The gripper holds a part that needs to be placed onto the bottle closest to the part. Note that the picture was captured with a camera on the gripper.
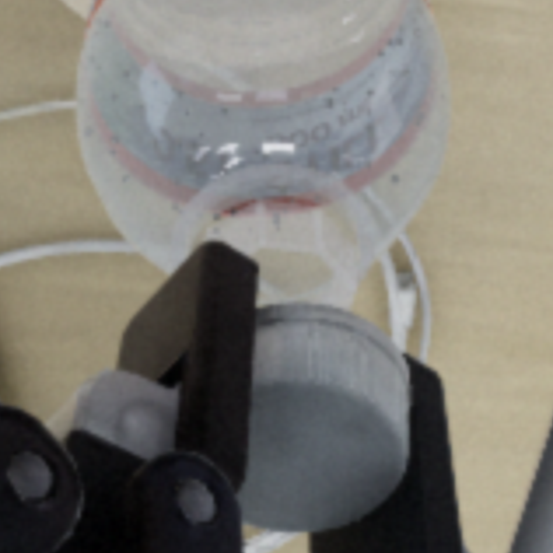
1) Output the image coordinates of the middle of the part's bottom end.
(298, 384)
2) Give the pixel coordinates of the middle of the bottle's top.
(276, 301)
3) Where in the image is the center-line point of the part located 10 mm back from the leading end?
(296, 447)
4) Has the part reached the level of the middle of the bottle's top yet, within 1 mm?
no
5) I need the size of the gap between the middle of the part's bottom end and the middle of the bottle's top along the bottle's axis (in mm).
18.3 mm
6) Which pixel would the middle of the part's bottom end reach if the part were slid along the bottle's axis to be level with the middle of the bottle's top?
(291, 283)
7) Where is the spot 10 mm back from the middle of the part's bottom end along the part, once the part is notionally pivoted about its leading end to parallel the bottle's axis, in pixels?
(303, 447)
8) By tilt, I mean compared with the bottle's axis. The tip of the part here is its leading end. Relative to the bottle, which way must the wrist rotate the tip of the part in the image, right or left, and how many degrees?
Left, 4.8 degrees
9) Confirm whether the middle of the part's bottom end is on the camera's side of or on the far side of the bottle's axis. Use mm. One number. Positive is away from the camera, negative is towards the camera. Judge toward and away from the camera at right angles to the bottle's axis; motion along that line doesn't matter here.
-3.1
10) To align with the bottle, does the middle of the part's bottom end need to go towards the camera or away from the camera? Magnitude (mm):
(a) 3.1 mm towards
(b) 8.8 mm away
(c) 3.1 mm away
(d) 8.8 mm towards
c
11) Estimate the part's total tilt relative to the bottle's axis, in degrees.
4.9°
